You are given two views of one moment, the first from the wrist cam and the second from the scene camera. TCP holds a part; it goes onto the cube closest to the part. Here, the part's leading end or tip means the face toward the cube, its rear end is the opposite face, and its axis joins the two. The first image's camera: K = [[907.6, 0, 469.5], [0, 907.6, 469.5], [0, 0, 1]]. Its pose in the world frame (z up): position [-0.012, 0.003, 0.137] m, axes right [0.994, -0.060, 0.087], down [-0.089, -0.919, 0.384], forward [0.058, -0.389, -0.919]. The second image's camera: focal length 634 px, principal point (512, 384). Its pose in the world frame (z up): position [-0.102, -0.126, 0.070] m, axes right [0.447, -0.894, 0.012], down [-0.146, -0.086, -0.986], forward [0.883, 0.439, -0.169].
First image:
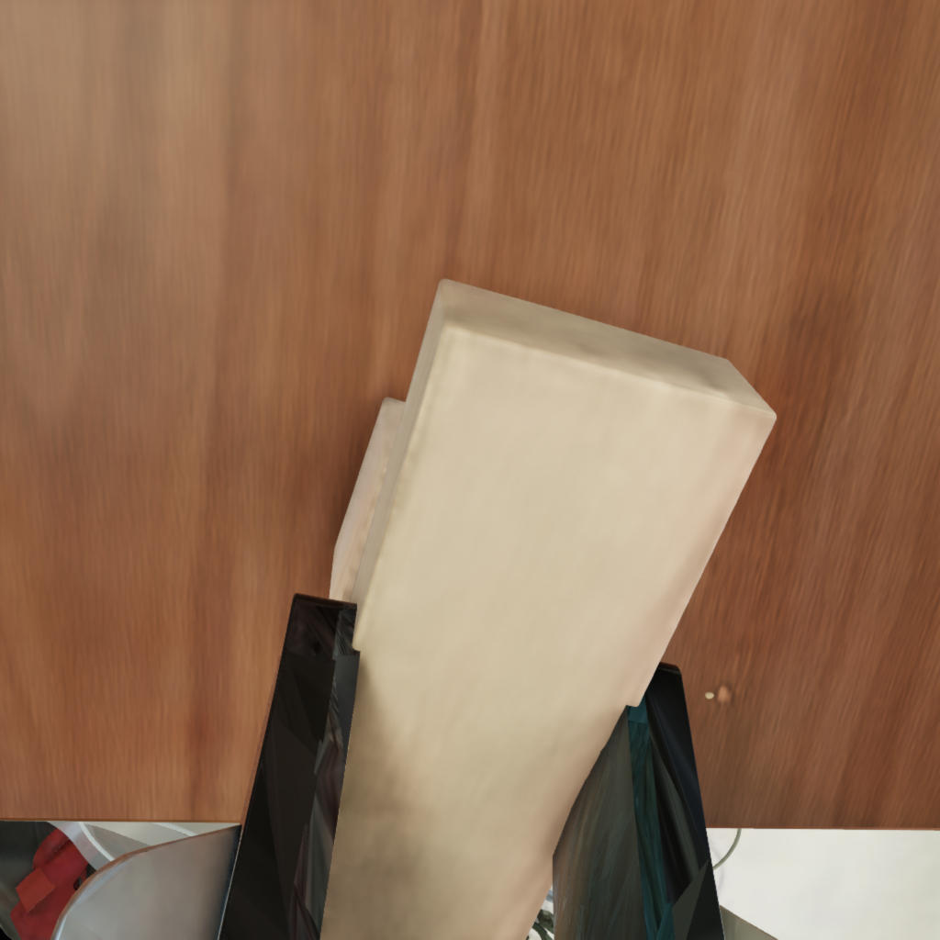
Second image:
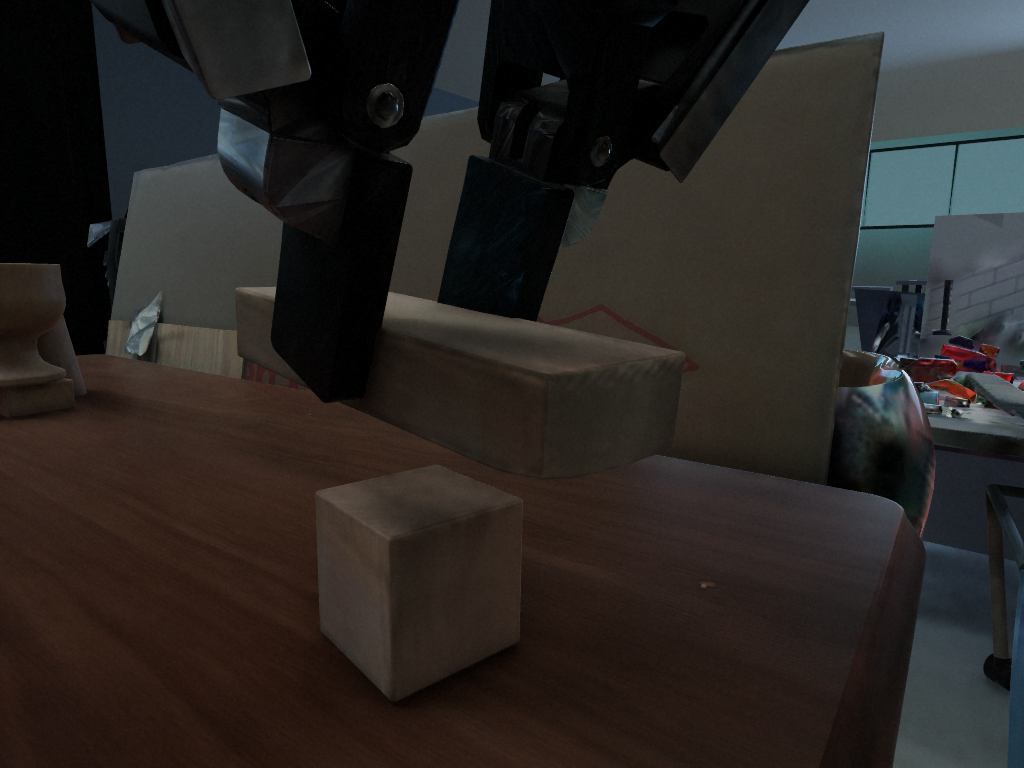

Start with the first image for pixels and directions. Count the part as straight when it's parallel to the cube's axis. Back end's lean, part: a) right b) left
b

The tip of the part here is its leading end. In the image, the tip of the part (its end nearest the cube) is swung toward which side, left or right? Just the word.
right

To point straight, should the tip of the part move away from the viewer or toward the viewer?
away

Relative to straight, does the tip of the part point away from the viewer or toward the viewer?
toward

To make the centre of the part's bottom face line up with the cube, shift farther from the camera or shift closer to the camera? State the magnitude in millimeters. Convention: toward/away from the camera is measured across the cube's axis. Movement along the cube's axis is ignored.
0 mm

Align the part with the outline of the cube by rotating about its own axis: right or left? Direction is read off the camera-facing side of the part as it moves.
Right

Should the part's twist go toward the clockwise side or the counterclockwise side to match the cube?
clockwise

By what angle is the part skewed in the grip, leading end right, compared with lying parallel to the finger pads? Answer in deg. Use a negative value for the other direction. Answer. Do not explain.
0

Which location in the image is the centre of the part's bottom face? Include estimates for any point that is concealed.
(458, 674)

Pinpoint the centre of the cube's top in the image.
(452, 588)

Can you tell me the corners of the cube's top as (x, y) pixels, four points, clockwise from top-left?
(383, 464), (589, 524), (512, 698), (319, 651)

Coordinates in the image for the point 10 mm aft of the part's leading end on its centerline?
(462, 735)

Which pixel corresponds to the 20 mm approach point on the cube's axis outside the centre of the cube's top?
(464, 675)

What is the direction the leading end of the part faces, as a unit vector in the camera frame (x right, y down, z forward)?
[-0.05, -0.46, 0.89]

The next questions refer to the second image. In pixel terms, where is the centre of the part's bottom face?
(415, 394)

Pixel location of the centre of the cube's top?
(417, 494)

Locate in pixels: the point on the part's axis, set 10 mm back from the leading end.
(417, 340)

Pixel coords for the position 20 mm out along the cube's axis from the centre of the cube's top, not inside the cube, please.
(416, 389)

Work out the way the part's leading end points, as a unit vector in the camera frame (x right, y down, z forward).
[-0.06, 0.97, 0.24]

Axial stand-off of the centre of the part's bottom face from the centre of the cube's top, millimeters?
19 mm

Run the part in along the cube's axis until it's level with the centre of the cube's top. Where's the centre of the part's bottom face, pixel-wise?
(417, 495)

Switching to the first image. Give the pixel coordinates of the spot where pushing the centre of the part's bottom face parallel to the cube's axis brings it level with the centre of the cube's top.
(447, 591)

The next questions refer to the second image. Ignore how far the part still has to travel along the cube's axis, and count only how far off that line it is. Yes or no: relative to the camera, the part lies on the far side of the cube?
No

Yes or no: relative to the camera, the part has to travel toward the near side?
No

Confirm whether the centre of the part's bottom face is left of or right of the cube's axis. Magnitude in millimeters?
0 mm
